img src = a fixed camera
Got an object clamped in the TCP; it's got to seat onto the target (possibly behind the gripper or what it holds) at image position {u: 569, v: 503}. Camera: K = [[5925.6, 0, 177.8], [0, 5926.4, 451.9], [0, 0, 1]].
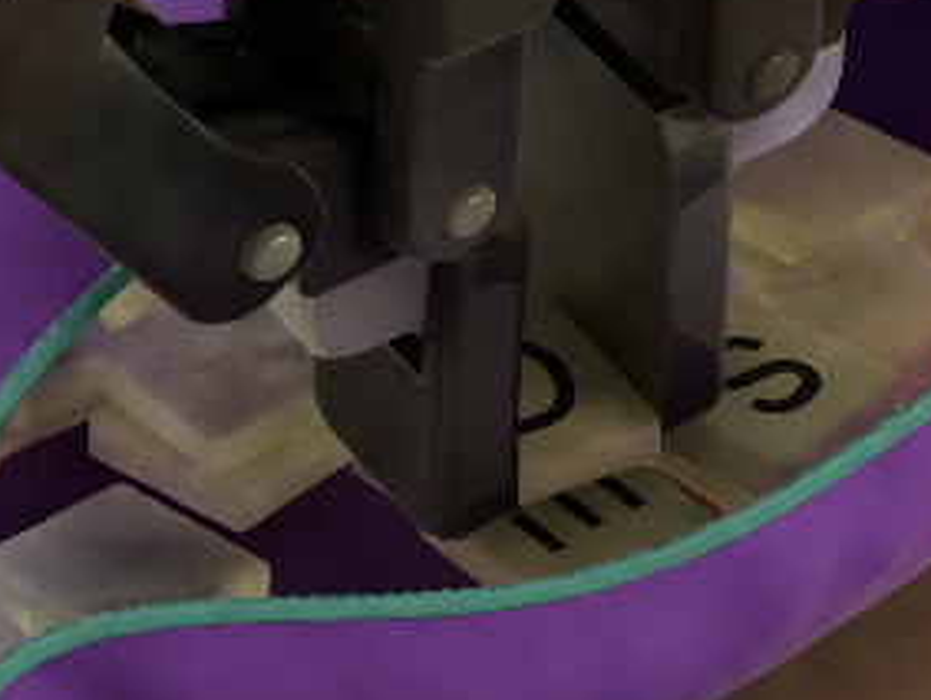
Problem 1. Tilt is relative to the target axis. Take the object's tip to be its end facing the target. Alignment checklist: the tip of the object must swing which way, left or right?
left
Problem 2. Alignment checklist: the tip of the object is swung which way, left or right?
right
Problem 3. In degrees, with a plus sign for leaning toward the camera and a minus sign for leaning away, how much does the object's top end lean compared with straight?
+9°
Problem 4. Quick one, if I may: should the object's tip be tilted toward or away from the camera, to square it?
Toward
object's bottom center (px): x=519, y=421
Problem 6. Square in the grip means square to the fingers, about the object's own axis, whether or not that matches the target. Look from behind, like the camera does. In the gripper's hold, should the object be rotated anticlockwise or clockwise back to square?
It should be rotated anticlockwise by 8 degrees.
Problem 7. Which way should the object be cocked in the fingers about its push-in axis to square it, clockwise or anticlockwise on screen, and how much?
anticlockwise, 8°
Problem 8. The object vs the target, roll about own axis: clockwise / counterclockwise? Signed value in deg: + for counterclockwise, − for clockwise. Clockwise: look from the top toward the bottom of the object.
-16
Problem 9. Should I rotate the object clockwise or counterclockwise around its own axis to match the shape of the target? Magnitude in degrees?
counterclockwise, 16°
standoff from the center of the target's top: 4.1 mm
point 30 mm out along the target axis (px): x=591, y=220
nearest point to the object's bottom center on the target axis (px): x=572, y=466
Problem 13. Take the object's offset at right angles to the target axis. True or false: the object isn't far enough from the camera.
False
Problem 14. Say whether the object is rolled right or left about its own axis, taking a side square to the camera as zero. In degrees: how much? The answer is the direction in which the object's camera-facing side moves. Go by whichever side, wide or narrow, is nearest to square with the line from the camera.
right, 26°
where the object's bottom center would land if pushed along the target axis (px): x=516, y=458
